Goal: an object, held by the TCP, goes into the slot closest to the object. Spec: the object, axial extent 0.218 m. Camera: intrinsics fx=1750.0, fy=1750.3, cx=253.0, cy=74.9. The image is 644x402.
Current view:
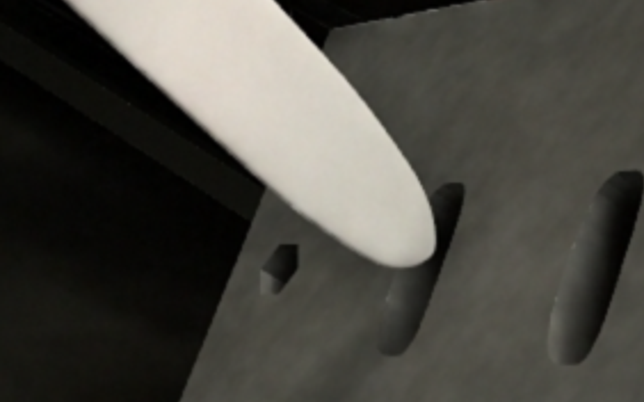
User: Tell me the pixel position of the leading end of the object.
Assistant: [427, 251]
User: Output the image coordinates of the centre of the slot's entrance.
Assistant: [418, 267]
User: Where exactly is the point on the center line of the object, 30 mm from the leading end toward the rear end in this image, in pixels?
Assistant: [242, 72]
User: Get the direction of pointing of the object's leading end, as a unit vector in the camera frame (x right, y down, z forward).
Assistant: [0.62, 0.60, 0.51]
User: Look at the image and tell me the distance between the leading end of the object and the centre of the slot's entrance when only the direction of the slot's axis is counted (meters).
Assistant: 0.003 m
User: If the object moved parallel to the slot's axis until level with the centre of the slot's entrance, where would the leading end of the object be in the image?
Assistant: [445, 263]
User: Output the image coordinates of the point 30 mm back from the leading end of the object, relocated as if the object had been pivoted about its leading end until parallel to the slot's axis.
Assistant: [203, 106]
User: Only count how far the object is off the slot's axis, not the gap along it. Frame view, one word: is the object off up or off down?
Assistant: up
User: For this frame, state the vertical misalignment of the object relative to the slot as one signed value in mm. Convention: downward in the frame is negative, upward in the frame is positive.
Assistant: +2 mm
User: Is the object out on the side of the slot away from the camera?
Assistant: No
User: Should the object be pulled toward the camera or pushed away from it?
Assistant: pushed
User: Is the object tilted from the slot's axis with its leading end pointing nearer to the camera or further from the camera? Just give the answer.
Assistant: further
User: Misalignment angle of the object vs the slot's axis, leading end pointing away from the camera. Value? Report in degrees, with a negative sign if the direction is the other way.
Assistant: 4
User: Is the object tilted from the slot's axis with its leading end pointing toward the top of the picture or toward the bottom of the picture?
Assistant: down
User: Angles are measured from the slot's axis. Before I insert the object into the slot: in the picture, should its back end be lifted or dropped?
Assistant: Dropped
